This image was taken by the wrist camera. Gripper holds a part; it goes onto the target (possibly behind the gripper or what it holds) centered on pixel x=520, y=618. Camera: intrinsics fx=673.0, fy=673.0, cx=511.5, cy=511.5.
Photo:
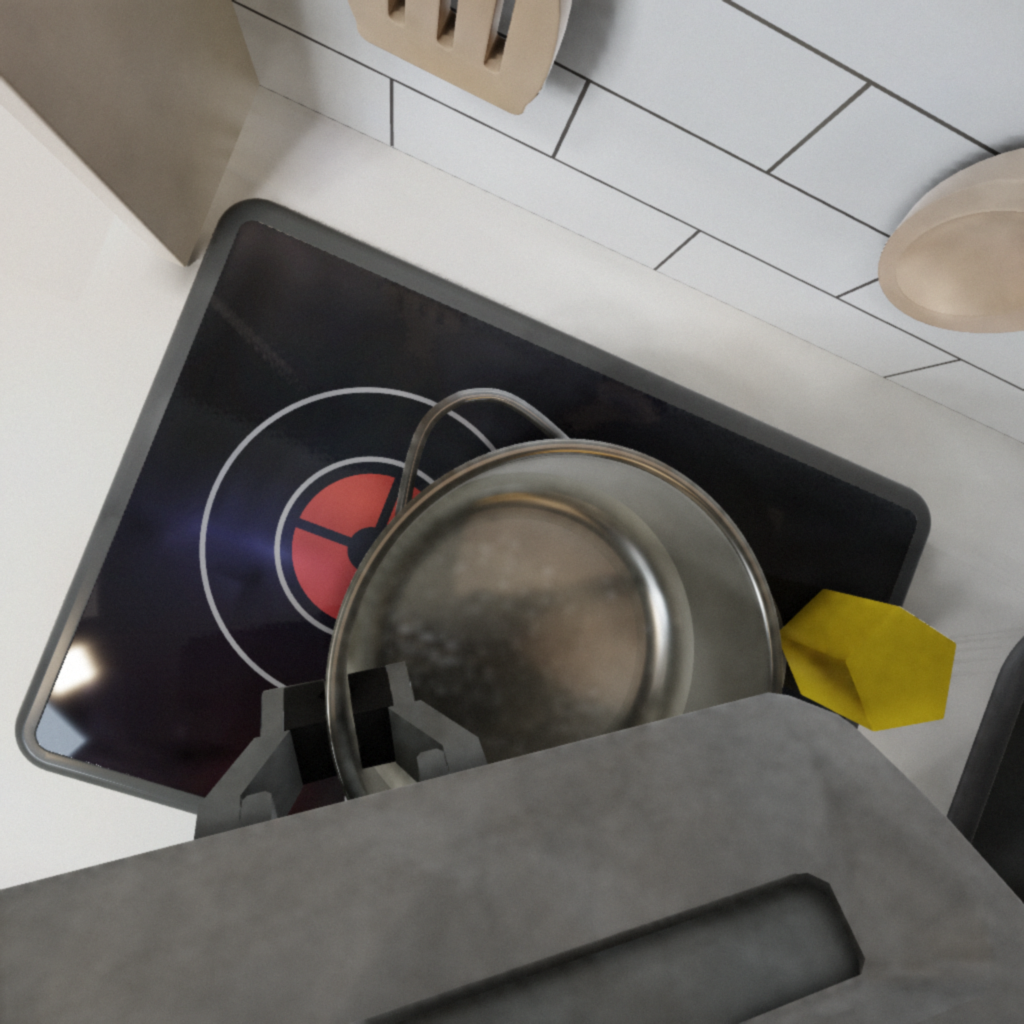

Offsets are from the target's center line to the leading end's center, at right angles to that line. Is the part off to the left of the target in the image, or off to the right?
It's off to the left.
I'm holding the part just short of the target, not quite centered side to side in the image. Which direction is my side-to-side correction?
Rightward.
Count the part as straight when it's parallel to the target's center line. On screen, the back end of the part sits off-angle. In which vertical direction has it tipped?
Up
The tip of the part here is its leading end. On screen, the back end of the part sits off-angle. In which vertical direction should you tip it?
Down
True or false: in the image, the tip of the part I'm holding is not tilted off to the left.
False
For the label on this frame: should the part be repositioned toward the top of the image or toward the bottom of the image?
Top
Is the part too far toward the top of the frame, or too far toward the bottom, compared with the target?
Too far toward the bottom
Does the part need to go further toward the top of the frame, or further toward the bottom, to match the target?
Further toward the top
